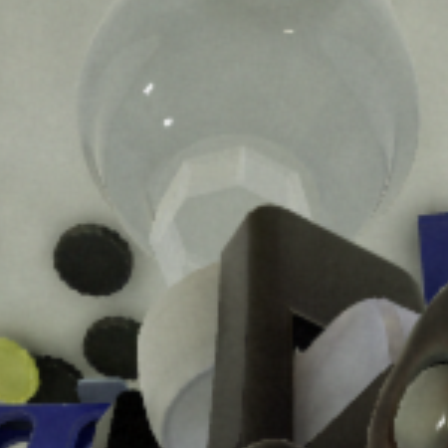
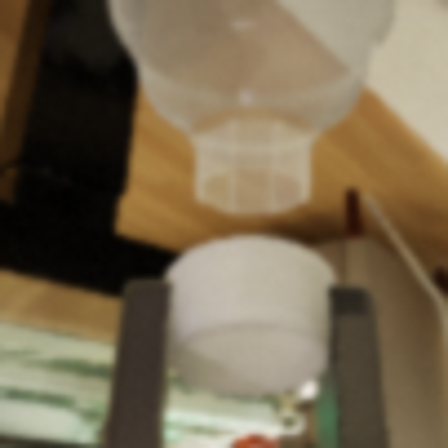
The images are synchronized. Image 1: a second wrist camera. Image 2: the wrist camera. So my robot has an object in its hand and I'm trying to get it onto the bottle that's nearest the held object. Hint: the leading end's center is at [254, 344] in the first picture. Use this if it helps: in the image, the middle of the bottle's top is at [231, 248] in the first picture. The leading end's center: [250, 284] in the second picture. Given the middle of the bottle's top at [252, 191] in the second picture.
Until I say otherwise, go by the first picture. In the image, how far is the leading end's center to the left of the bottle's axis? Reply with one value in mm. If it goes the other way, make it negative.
-4.1
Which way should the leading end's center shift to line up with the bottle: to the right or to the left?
Left
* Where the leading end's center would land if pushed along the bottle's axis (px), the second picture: [252, 181]
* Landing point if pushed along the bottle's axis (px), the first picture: [260, 261]
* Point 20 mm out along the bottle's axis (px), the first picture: [220, 337]
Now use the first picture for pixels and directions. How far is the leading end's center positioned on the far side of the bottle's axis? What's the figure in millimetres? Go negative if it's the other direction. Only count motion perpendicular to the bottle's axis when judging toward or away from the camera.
+1.6
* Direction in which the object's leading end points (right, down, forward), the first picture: [-0.15, -0.44, 0.89]
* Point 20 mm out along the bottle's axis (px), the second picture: [250, 301]
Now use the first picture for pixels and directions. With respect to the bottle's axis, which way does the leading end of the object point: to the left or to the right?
Left
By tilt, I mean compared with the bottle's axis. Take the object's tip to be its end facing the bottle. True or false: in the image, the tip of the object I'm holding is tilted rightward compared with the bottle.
False
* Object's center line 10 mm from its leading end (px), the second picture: [249, 342]
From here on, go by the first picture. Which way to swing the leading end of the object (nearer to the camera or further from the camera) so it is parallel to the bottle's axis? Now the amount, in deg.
Further, 5°
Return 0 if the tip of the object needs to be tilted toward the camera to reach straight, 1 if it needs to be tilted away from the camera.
1
